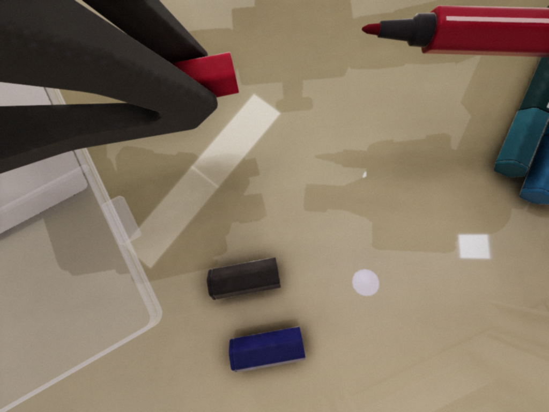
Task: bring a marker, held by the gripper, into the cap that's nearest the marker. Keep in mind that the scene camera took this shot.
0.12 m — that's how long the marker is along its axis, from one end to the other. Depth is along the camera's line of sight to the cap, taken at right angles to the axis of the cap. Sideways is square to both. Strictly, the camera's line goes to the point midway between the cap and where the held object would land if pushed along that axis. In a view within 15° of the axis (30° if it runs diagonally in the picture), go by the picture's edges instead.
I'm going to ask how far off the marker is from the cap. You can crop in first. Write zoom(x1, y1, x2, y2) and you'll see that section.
zoom(180, 0, 500, 320)
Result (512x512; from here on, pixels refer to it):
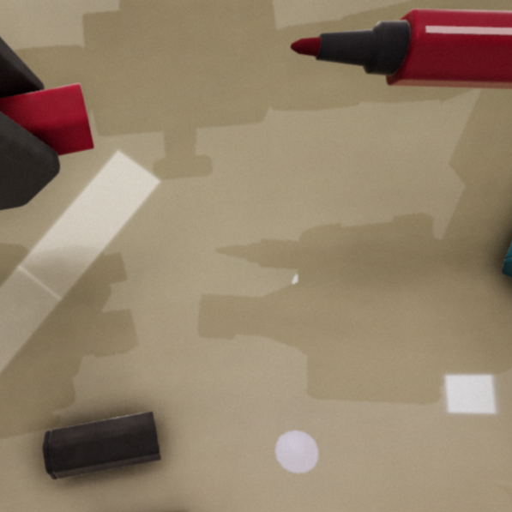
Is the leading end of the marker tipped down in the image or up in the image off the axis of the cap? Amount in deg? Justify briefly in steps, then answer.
Leading end at (290, 46)
30 mm back along its center line: (477, 50)
If it were straight, that would be at (461, 12)
The difference has a component of 42.7 px down in the image
At about 7.22 px/mm, that's 42.7 / 7.22 = 5.9 mm
Its back end leans asin(5.9 / 30) = 11° that way, so its leading end points up in the image
=> 11 degrees up
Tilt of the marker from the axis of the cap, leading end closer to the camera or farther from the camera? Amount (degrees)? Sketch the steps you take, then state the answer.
Leading end at (290, 46)
30 mm back along its center line: (477, 50)
If it were straight, that would be at (461, 12)
The difference has a component of 29.9 px closer to the camera
At about 4.78 px/mm, that's 29.9 / 4.78 = 6.3 mm
Its back end leans asin(6.3 / 30) = 12° that way, so its leading end points farther from the camera
=> 12 degrees farther
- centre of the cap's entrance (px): (87, 116)
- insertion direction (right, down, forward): [-0.97, 0.22, -0.05]
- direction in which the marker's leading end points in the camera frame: [-1.00, -0.05, 0.04]
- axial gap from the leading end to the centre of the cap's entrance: 35.3 mm
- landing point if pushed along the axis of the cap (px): (81, 87)
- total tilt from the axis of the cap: 17 degrees
